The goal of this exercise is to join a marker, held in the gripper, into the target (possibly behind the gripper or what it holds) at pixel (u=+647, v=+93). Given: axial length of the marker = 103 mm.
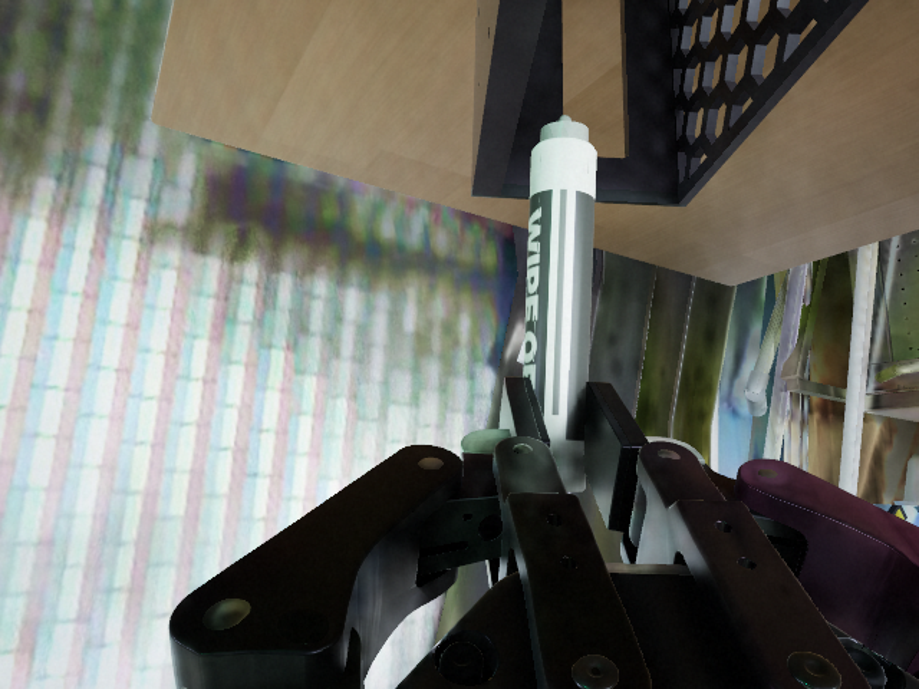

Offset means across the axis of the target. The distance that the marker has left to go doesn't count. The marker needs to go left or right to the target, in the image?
Right
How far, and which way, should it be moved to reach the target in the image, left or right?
22.0 mm right
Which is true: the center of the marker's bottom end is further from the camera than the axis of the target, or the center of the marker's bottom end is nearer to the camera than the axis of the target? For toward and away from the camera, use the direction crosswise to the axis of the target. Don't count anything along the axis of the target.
Further
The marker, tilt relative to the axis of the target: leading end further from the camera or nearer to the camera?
Nearer
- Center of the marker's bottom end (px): (565, 115)
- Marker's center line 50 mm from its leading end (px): (558, 294)
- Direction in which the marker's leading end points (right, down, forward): [0.05, -1.00, 0.08]
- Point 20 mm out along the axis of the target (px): (650, 161)
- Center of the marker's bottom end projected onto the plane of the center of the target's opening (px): (564, 108)
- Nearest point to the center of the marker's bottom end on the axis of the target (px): (648, 101)
